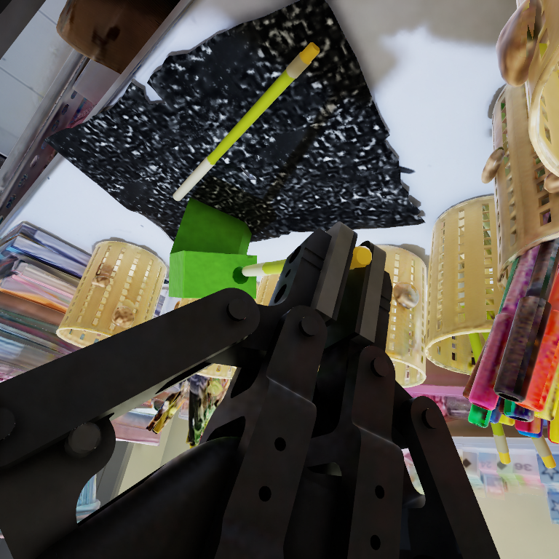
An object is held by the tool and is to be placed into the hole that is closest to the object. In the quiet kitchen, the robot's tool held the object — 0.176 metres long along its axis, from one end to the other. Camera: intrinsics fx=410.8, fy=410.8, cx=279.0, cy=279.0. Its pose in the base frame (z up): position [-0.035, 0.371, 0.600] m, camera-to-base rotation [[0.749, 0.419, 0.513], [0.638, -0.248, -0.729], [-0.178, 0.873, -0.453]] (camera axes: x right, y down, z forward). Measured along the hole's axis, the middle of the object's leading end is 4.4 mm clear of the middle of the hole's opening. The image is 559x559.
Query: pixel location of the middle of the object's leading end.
[246, 271]
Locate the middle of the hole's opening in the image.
[240, 275]
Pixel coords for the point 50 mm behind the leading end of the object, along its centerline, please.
[263, 269]
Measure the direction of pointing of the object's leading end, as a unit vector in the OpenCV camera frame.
[-0.28, 0.01, 0.96]
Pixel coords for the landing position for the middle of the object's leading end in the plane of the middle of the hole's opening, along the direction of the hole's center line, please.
[244, 271]
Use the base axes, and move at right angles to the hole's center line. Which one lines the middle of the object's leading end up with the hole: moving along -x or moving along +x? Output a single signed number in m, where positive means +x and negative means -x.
-0.001
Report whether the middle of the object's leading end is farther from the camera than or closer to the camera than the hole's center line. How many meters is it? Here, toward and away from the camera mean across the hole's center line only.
Farther, 0.003 m
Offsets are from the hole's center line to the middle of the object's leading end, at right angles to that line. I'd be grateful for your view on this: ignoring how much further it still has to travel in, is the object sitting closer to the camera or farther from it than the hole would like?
farther
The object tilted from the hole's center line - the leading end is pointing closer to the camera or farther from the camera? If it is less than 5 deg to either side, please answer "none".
Farther
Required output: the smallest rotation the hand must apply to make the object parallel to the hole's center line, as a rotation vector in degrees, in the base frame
[-5, 3, -11]
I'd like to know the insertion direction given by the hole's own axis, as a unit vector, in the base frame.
[0.09, -0.95, -0.30]
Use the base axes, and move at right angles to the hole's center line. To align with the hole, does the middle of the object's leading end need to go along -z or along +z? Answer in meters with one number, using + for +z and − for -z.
0.003
